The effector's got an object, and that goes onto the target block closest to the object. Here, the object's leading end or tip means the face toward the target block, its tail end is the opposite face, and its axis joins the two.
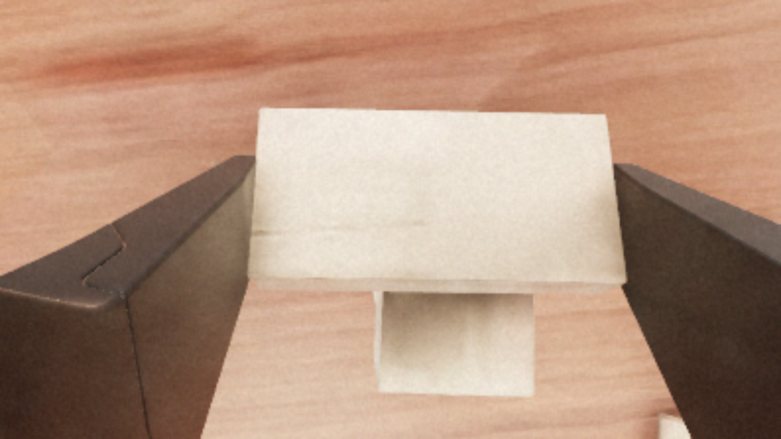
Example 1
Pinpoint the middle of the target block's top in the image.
x=457, y=316
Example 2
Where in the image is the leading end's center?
x=427, y=213
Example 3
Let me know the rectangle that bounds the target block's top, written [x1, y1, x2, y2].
[377, 237, 537, 398]
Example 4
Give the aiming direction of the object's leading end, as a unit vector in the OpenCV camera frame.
[-0.02, 0.34, 0.94]
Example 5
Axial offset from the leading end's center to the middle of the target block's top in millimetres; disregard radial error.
Can't tell exactly when looking along the axis: roughly 0 to 10 mm. A look from the side would settle it.
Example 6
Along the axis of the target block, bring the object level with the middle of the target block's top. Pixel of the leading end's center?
x=423, y=213
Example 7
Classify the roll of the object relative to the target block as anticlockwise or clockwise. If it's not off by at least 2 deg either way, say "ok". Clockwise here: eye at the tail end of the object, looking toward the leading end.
ok
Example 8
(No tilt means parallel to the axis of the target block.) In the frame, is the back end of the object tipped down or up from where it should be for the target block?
up
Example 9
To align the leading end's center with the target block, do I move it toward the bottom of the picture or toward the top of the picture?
down
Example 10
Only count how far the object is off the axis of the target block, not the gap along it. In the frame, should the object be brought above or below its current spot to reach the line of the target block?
Below
